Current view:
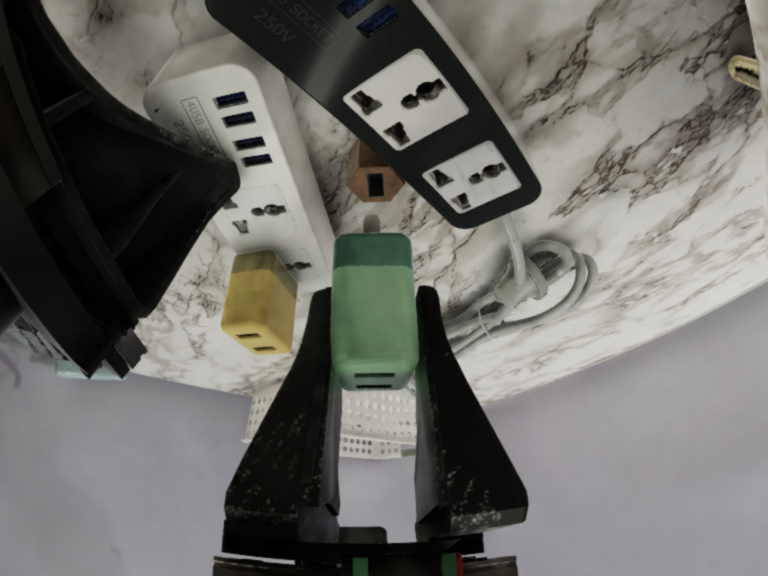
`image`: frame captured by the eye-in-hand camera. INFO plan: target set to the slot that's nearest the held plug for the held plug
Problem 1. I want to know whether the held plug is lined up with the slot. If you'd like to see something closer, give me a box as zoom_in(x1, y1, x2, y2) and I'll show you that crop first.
zoom_in(250, 60, 570, 380)
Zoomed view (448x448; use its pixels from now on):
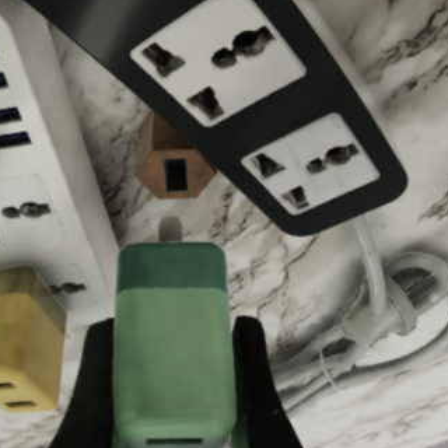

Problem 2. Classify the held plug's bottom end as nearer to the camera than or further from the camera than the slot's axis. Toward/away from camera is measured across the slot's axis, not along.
nearer

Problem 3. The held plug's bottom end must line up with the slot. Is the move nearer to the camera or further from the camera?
further

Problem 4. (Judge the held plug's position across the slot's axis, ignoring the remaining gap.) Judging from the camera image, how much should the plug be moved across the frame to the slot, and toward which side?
1.7 mm toward the right

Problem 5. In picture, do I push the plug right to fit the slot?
Yes

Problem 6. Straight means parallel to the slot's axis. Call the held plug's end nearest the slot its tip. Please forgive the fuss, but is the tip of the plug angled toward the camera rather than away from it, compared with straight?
Yes

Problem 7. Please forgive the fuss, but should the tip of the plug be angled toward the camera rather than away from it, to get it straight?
No

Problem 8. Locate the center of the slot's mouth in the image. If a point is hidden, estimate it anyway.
(175, 175)

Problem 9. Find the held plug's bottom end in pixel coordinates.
(170, 230)

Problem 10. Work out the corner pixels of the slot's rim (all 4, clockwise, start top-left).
(163, 160), (185, 159), (187, 190), (166, 191)

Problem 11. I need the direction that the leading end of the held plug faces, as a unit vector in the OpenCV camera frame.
[-0.03, -0.90, 0.43]

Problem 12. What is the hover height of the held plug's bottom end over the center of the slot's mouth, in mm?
29.7

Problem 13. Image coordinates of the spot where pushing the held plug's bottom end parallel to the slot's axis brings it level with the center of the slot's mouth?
(170, 157)
